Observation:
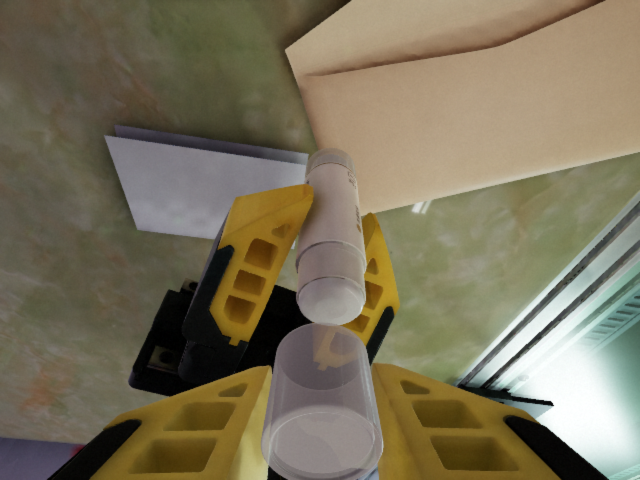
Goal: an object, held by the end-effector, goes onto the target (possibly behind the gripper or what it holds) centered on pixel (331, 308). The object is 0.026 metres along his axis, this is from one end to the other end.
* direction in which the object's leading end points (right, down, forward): [0.00, -0.42, 0.91]
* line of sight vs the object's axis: 43°
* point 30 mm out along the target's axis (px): [334, 405]
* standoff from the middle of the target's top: 16.9 mm
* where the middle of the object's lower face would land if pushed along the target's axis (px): [321, 310]

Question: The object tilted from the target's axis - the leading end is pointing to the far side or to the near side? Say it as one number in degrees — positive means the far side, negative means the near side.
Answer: +15

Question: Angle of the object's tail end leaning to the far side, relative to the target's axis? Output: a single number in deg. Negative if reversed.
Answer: -15

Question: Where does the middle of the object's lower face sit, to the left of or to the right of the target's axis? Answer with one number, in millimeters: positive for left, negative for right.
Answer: +3.2
